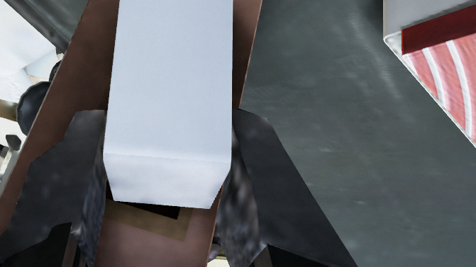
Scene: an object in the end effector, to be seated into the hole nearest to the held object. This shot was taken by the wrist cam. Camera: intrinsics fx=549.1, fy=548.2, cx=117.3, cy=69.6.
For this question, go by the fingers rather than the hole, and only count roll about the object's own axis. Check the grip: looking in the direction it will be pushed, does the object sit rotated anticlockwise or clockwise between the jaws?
It sits rotated clockwise between the jaws.
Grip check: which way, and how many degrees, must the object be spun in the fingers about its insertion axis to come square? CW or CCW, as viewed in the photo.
CCW 3°
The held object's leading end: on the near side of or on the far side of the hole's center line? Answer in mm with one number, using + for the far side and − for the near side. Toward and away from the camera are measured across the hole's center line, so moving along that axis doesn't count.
-1
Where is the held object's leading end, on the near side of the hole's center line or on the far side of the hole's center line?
near side
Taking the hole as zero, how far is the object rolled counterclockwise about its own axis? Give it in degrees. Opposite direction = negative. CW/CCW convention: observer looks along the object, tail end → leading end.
11
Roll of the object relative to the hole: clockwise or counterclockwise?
counterclockwise
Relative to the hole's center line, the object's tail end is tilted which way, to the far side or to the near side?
near side
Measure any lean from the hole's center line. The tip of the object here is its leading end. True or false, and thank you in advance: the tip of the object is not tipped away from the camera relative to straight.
False
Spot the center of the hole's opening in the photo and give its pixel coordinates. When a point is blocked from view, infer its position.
[150, 132]
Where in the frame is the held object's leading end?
[166, 126]
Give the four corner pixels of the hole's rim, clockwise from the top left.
[127, 59], [213, 81], [178, 220], [79, 190]
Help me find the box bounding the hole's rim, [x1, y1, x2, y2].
[79, 59, 213, 220]
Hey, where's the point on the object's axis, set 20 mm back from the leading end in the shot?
[169, 95]
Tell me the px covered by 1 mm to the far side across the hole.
3.4
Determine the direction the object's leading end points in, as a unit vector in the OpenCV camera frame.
[0.05, 0.43, 0.90]
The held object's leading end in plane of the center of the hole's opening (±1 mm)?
no
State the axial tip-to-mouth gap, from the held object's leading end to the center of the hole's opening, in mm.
7
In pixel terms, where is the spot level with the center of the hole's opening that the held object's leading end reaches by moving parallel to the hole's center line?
[163, 139]
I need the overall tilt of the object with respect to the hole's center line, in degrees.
10
